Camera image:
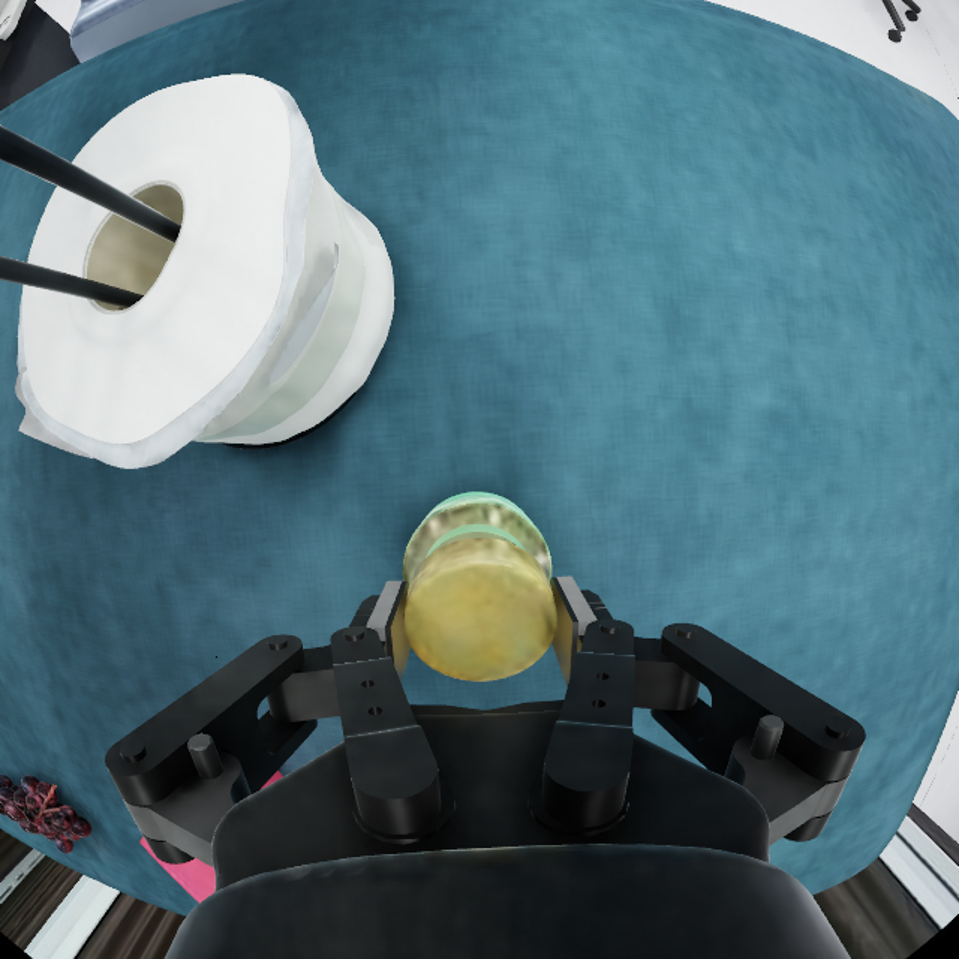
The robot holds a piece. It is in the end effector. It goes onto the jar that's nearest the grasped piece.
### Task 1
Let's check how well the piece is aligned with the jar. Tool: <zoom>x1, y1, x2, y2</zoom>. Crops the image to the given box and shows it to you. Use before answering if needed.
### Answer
<zoom>350, 480, 560, 690</zoom>
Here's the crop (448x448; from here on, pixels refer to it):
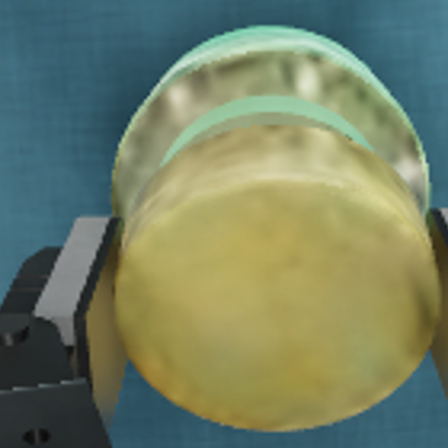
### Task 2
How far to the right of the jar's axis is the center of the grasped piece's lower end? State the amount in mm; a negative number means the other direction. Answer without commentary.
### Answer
+1
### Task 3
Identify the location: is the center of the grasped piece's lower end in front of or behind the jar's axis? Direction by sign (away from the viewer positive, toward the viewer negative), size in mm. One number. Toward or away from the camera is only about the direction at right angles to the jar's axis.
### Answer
-1
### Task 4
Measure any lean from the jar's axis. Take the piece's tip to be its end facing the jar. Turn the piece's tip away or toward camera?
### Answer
away
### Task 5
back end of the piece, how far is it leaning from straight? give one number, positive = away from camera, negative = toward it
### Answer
+14.5°
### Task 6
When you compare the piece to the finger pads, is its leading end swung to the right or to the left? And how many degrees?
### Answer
Right, 0.3°
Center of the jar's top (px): [271, 235]
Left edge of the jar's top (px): [143, 237]
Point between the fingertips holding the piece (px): [276, 283]
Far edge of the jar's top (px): [274, 351]
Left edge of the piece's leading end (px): [122, 260]
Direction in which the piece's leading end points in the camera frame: [-0.02, -0.36, 0.93]
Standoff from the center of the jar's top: 12 mm
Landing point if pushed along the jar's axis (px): [274, 232]
